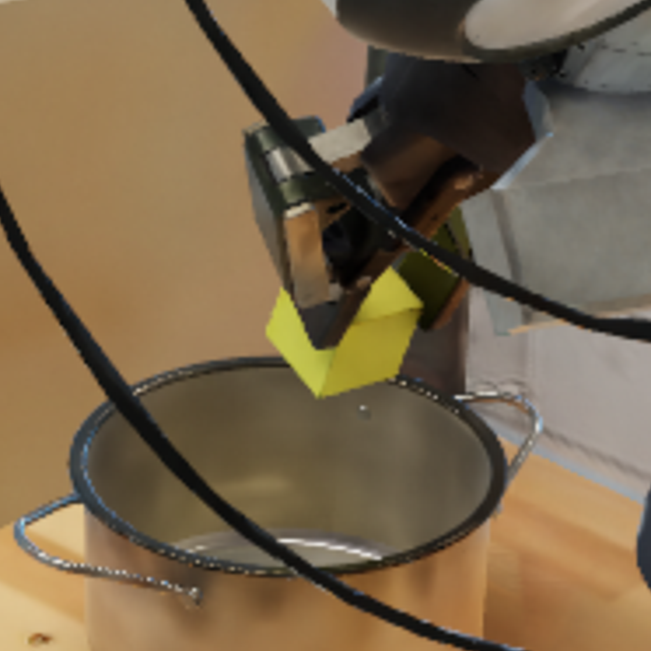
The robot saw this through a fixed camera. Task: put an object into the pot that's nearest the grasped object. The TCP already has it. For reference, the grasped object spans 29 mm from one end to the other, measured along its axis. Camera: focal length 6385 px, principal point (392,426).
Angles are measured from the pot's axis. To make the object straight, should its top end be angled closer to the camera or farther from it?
It should be angled farther from the camera.
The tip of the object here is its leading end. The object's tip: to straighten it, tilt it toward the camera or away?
Toward, by 13°.
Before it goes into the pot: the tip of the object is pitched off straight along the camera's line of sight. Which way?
Away from the lens
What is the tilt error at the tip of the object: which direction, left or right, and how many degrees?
Left, 14°
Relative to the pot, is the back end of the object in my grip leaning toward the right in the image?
Yes
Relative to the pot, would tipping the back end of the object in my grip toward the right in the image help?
No
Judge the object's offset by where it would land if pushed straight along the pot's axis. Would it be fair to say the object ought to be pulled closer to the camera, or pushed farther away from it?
pulled
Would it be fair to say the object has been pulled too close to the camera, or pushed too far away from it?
pushed
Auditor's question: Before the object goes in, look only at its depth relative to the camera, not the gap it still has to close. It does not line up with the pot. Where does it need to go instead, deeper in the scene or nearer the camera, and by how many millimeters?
Nearer the camera, 8 mm
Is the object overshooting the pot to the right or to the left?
right
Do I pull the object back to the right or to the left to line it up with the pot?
left
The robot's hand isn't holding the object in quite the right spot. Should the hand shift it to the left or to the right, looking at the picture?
It should shift it to the left.
